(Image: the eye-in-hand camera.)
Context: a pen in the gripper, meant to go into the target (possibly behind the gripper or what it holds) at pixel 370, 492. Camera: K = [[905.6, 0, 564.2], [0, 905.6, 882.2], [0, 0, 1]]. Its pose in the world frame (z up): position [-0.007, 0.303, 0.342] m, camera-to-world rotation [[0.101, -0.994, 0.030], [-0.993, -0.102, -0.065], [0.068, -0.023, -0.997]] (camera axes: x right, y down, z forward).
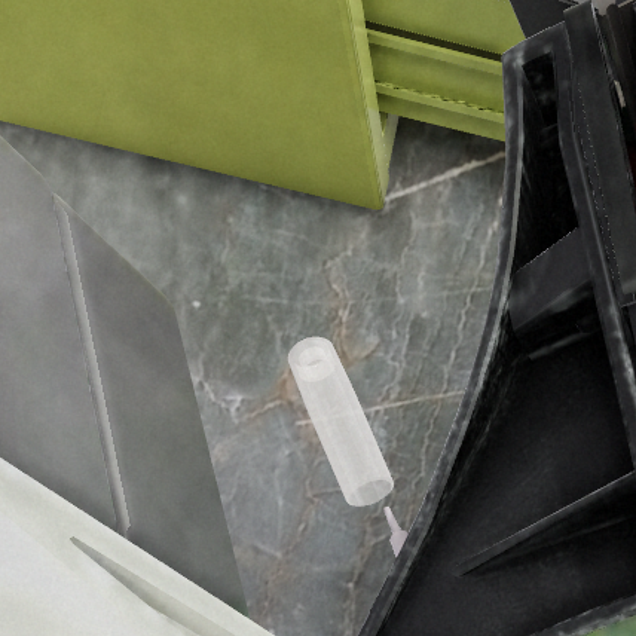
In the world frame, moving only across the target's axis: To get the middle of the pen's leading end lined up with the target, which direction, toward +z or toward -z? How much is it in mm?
+z, 0.9 mm
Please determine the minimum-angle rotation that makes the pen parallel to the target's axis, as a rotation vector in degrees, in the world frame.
[1, -1, -1]
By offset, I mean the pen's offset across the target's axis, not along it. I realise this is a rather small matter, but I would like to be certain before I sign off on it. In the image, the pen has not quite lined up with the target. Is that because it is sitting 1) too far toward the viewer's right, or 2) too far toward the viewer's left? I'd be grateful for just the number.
1
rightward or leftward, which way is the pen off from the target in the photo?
rightward
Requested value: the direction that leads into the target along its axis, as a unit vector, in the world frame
[0.87, 0.49, 0.00]
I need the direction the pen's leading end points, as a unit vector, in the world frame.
[0.87, 0.50, -0.02]
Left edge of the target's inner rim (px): (349, 501)
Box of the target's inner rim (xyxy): [349, 479, 391, 505]
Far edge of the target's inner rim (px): (374, 502)
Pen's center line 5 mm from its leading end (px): (395, 528)
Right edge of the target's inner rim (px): (391, 484)
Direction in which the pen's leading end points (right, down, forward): [-0.41, -0.91, 0.02]
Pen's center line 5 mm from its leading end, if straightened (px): (395, 528)
